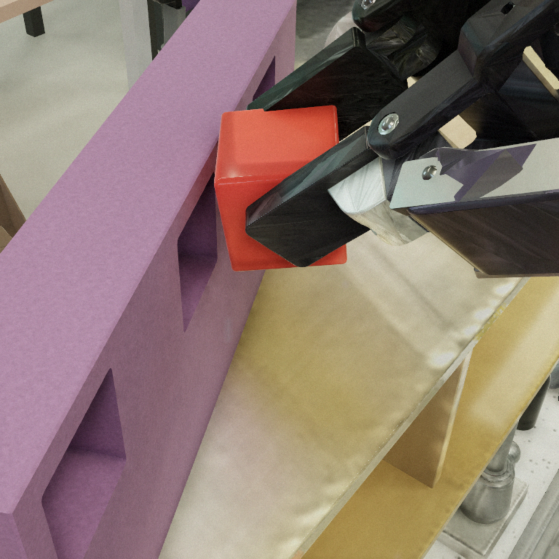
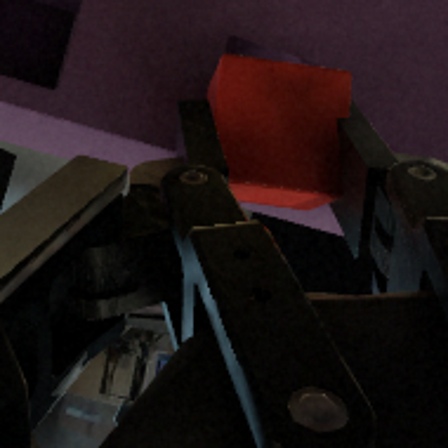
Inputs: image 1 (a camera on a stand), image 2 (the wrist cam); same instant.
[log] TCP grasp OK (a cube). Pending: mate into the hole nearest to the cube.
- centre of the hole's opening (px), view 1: x=199, y=251
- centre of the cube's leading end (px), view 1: x=226, y=192
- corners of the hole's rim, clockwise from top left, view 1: x=214, y=169, x=217, y=260, x=184, y=334, x=176, y=240
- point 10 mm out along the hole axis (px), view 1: x=235, y=257
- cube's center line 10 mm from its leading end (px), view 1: x=265, y=188
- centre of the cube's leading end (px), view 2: x=258, y=147
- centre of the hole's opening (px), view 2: x=272, y=100
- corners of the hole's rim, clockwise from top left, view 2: x=228, y=34, x=329, y=67, x=317, y=168, x=208, y=136
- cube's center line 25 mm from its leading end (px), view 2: x=278, y=127
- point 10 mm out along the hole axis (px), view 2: x=287, y=88
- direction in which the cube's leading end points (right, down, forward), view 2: [-0.06, 0.26, 0.96]
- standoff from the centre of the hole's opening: 6.6 mm
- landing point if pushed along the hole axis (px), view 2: x=248, y=154
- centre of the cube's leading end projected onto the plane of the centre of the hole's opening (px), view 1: x=201, y=188

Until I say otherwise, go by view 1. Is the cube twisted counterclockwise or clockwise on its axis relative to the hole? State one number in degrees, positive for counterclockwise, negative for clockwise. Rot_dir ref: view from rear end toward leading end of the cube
+5

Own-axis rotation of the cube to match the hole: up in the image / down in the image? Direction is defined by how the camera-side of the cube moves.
up

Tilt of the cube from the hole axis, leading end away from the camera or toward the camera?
toward

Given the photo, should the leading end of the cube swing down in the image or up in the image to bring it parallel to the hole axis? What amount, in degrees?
up, 13 deg

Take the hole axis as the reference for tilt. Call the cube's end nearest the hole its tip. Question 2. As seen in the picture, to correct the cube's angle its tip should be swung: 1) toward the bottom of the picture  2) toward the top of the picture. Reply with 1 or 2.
2

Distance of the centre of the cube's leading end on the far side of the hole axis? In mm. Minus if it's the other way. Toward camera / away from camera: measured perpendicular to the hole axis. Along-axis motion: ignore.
-7.1

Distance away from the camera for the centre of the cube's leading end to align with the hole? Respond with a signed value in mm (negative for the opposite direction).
+7.1

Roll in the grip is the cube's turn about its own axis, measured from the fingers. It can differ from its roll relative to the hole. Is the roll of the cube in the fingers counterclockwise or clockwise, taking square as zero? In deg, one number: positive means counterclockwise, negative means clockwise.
-9

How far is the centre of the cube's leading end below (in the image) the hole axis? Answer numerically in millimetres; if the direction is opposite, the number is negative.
-16.3
